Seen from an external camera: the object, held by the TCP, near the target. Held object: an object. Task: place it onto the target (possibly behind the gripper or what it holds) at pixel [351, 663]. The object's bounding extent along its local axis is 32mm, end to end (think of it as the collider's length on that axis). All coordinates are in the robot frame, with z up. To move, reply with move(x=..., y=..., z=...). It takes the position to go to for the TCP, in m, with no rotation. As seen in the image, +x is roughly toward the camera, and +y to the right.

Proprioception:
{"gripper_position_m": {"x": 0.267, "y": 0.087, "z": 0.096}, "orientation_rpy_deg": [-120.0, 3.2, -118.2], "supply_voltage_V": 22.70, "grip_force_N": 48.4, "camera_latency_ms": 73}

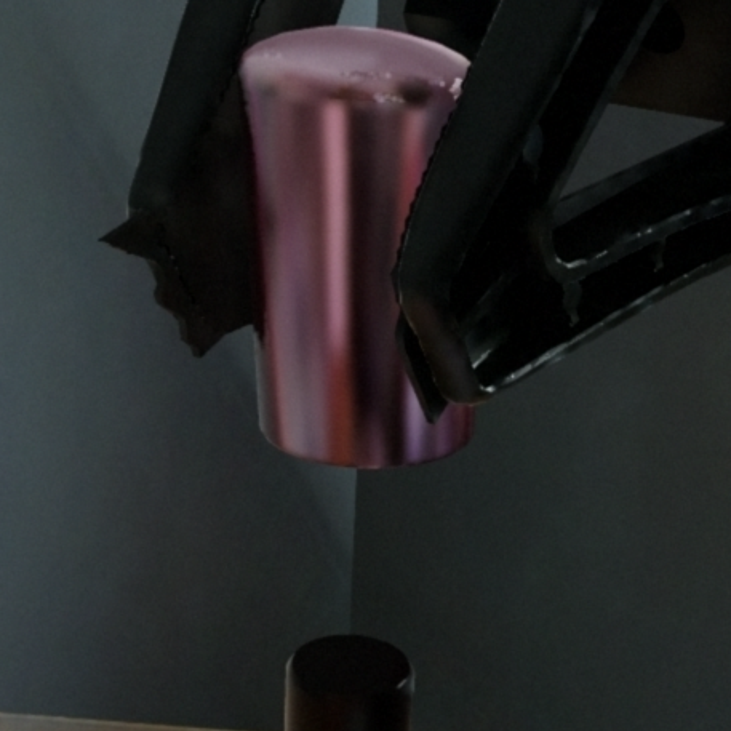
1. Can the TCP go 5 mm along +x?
move(x=0.272, y=0.087, z=0.096)
